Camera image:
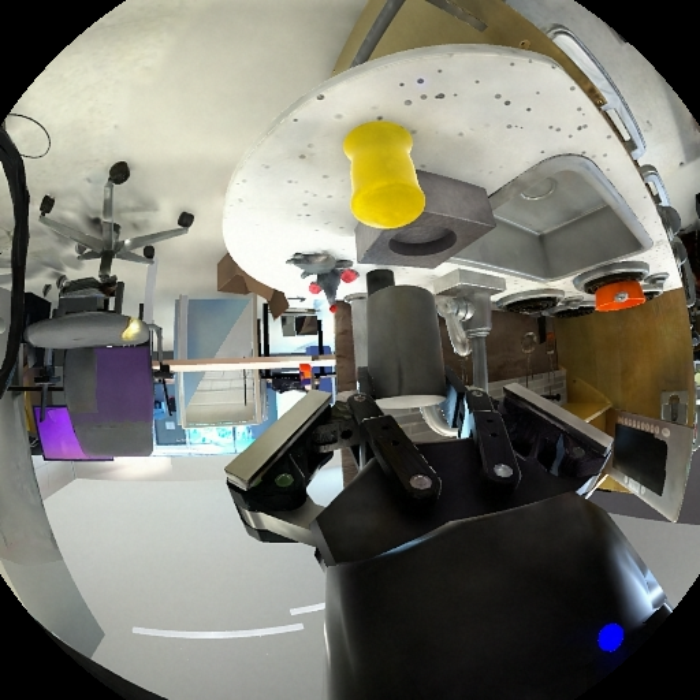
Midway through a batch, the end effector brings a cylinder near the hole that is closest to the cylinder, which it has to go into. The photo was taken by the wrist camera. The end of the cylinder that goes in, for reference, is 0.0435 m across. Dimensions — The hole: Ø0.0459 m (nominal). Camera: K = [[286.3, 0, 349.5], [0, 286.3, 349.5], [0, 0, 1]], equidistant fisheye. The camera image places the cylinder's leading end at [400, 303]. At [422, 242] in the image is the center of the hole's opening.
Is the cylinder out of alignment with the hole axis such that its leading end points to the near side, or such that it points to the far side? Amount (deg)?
15° to the far side
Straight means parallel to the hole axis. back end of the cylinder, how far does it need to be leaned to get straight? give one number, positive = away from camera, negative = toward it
+15°
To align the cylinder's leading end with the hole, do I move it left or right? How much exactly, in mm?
19.4 mm right
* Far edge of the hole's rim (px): [423, 255]
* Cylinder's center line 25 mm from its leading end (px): [403, 340]
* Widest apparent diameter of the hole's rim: 69 px
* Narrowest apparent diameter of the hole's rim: 29 px
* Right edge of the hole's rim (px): [457, 239]
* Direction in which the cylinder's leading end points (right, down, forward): [-0.01, -0.94, 0.35]
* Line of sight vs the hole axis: 65°
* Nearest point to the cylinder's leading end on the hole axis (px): [431, 300]
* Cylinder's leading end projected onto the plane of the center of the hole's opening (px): [393, 245]
